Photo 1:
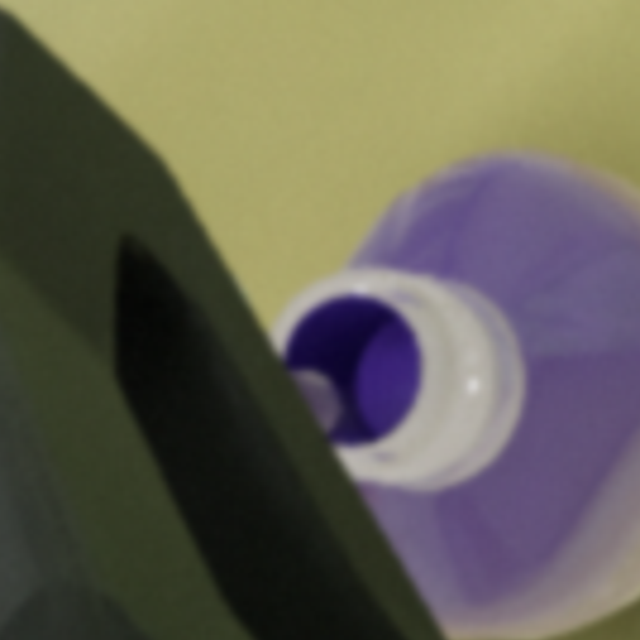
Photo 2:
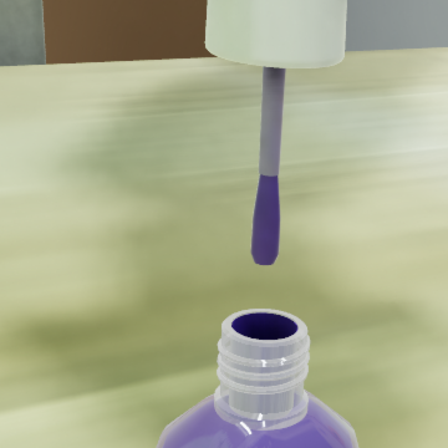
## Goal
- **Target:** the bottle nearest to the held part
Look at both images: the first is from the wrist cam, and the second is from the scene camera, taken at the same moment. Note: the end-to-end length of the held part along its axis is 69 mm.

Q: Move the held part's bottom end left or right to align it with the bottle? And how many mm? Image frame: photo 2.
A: 1 mm right
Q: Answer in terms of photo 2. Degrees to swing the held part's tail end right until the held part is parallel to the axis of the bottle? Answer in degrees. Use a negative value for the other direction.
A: 0
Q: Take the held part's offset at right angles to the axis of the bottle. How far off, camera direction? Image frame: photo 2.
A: 3 mm too far from the camera.
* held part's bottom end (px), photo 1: [317, 407]
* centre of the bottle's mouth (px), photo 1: [350, 370]
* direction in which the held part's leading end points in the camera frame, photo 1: [0.38, 0.03, 0.92]
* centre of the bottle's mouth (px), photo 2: [264, 325]
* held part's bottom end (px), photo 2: [264, 262]
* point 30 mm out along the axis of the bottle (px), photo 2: [275, 107]
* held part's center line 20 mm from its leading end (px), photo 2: [271, 115]
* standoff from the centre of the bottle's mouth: 8 mm
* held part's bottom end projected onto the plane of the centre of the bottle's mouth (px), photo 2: [261, 316]
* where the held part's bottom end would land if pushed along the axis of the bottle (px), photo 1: [367, 415]
